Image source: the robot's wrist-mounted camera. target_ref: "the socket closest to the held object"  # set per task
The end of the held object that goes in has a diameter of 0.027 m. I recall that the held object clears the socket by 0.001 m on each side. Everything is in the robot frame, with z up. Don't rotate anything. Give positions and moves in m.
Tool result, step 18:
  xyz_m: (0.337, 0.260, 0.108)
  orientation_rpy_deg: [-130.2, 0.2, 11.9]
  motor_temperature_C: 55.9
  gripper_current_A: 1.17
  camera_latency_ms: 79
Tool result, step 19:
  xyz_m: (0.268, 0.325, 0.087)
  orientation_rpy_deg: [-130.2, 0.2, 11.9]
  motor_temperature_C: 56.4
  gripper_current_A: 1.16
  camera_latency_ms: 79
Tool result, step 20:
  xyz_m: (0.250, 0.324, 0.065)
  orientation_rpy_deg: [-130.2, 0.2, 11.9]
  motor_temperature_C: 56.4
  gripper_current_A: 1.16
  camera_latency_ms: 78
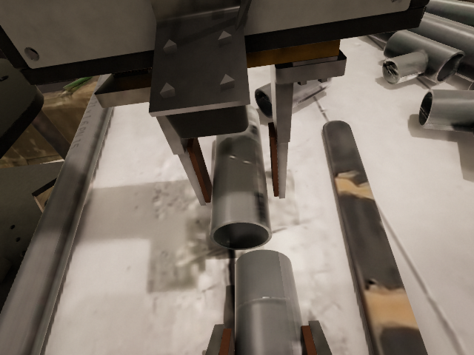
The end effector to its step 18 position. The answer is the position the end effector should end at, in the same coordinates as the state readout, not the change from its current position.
(0.337, 0.260, 0.108)

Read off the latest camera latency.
78 ms
